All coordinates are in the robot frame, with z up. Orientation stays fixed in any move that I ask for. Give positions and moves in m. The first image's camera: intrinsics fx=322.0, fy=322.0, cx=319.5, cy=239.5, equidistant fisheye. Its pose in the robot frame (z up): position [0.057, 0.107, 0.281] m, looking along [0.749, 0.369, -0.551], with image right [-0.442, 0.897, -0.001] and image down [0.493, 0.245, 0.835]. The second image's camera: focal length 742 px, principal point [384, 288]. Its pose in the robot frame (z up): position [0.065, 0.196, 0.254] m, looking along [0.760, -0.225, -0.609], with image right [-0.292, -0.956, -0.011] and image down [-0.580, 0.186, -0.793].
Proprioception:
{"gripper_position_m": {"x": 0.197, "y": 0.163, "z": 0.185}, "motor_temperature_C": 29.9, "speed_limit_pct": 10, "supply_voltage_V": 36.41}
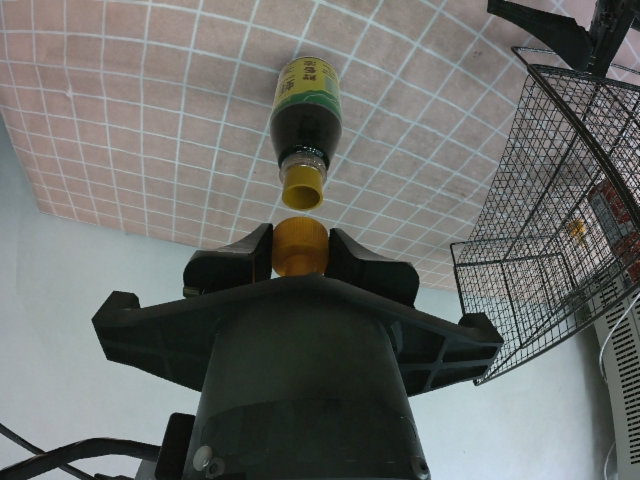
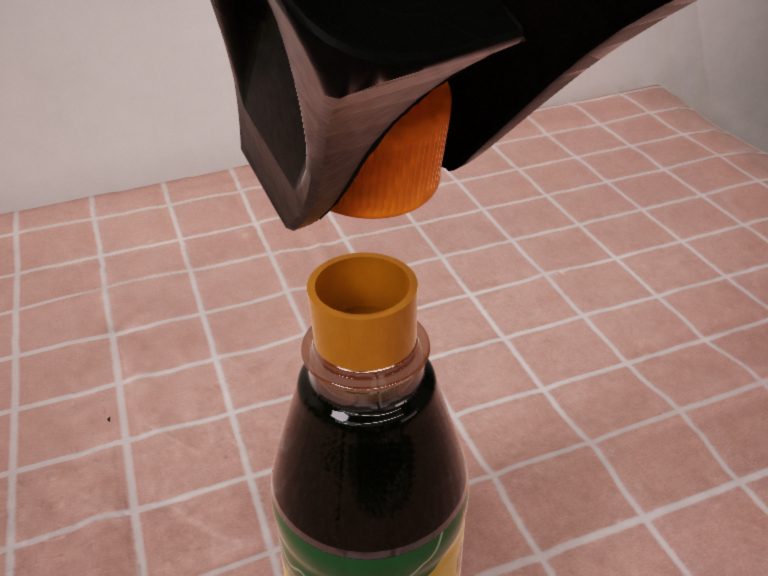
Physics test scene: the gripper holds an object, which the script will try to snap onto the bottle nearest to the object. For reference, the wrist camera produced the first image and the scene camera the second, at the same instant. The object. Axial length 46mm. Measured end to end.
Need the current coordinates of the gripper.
{"x": 0.197, "y": 0.163, "z": 0.185}
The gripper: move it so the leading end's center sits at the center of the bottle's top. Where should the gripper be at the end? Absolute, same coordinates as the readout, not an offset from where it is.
{"x": 0.198, "y": 0.164, "z": 0.155}
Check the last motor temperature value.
29.9 C
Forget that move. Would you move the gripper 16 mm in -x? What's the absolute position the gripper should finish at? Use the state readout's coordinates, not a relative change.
{"x": 0.181, "y": 0.163, "z": 0.185}
